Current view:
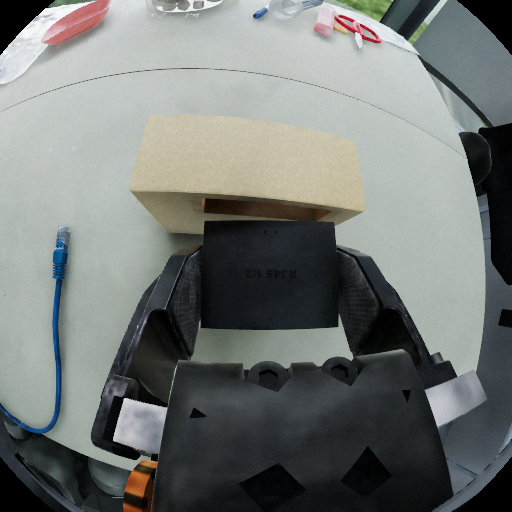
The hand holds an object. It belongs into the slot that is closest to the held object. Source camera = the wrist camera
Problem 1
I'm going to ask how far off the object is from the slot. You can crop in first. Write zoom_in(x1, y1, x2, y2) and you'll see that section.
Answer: zoom_in(140, 110, 390, 360)
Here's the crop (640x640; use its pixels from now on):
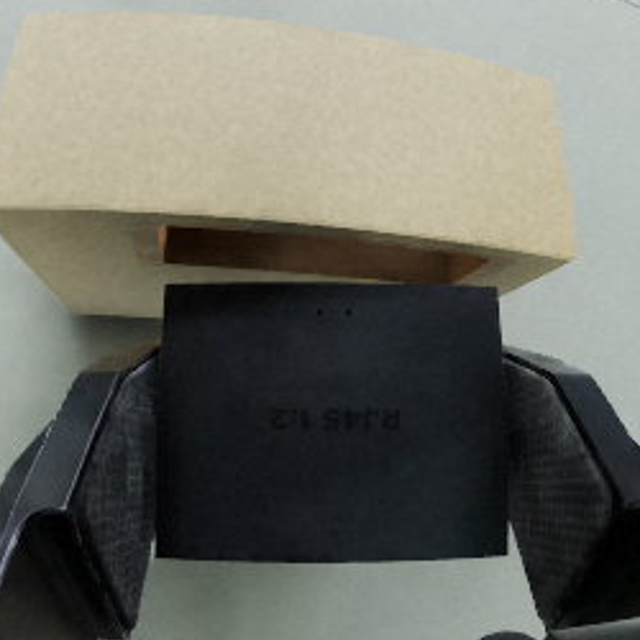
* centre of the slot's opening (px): [322, 258]
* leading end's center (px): [331, 299]
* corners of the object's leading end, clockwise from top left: [163, 282], [499, 285], [469, 316], [185, 315]
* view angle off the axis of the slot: 70.8°
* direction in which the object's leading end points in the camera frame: [0.01, -0.98, 0.19]
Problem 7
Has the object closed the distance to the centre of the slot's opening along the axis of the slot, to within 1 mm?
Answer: no
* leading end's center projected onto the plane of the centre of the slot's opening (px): [331, 263]
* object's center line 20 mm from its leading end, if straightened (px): [328, 412]
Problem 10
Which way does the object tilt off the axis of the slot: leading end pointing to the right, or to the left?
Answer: left
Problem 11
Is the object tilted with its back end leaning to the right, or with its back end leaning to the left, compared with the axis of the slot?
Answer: right
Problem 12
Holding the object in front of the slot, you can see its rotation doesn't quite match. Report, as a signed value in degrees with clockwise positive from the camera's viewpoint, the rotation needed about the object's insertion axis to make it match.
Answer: +10.3 degrees
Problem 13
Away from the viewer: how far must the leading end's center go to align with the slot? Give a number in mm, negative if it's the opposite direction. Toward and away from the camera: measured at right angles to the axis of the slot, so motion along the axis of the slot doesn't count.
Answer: -3
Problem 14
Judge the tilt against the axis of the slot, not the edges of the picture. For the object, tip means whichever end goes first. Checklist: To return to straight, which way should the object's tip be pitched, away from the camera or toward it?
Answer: The tip should be pitched 3.0° toward the camera.
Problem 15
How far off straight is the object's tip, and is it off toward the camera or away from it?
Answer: 3.0°, away from the camera
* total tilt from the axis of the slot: 3.4°
